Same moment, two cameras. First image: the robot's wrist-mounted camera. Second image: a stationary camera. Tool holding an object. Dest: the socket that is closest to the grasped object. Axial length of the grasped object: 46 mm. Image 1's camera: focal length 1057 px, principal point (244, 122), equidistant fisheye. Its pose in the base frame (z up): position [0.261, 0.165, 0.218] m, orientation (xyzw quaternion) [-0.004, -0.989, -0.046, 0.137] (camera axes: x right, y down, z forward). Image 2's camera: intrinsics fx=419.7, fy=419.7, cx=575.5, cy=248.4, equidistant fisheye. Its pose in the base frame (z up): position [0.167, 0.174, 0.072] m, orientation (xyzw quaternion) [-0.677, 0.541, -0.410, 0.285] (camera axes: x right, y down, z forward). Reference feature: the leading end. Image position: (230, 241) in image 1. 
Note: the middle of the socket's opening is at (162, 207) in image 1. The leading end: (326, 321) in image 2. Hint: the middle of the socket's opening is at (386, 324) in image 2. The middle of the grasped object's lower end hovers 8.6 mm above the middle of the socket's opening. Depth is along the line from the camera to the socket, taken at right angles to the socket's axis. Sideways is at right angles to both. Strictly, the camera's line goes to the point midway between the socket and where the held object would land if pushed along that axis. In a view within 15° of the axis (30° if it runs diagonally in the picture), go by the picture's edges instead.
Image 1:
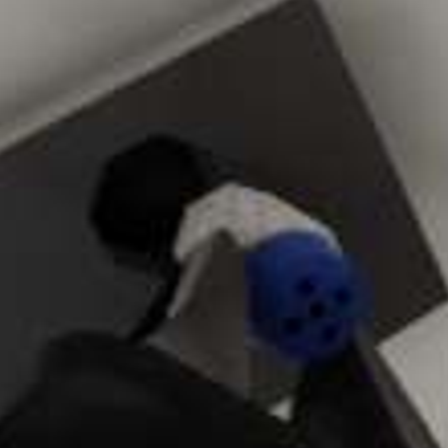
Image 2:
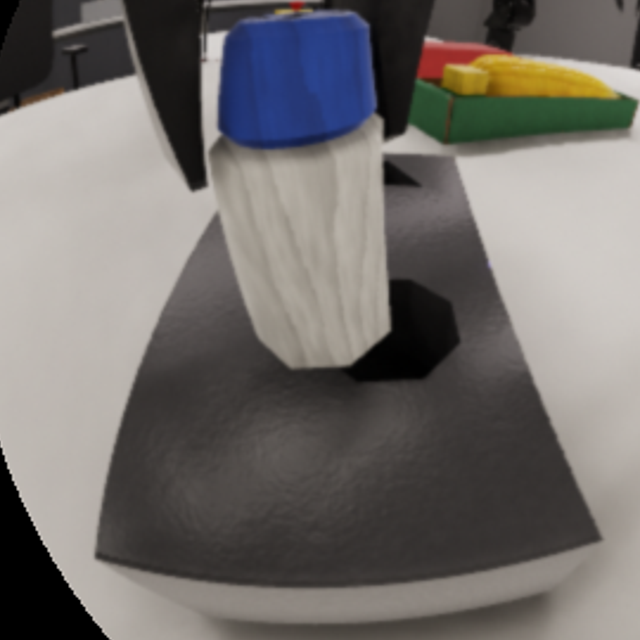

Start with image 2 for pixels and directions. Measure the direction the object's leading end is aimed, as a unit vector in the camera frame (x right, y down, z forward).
[-0.20, 0.82, 0.53]
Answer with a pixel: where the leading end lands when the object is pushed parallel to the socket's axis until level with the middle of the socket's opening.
(332, 356)
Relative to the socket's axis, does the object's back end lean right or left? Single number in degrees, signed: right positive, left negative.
-3
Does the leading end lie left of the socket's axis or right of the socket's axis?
Left
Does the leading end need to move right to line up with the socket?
Yes
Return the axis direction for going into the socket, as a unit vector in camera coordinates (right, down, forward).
[-0.25, 0.83, 0.50]
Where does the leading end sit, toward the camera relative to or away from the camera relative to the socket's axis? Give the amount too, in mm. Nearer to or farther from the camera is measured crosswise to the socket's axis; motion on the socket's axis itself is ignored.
6.9 mm toward
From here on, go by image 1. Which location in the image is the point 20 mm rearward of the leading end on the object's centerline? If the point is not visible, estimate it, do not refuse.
(263, 267)
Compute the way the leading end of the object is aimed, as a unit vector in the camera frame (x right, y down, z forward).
[-0.31, -0.13, 0.94]
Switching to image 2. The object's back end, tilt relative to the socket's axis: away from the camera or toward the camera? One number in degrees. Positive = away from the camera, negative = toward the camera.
0
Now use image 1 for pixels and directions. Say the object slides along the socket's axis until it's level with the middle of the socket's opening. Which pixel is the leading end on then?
(219, 232)
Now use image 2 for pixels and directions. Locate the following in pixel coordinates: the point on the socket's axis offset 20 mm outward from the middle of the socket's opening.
(384, 235)
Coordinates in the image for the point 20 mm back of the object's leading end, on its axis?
(305, 213)
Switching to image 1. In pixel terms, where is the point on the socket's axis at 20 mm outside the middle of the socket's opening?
(184, 226)
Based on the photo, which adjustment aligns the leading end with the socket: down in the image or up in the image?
Up
